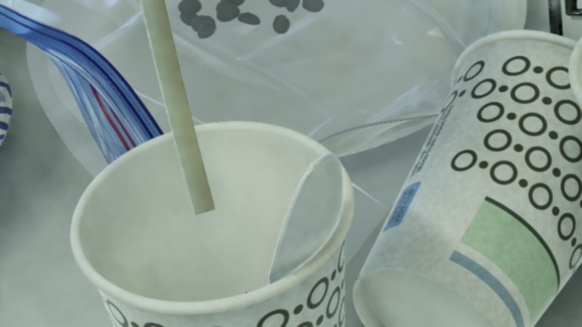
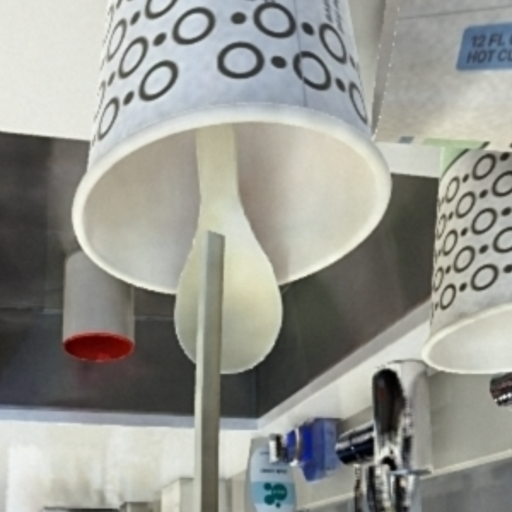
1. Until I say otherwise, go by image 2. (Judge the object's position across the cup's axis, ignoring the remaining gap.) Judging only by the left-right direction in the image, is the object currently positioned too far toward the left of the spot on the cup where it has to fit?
Yes

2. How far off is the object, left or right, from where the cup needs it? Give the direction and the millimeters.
3 mm left

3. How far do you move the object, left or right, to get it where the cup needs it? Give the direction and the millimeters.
3 mm right
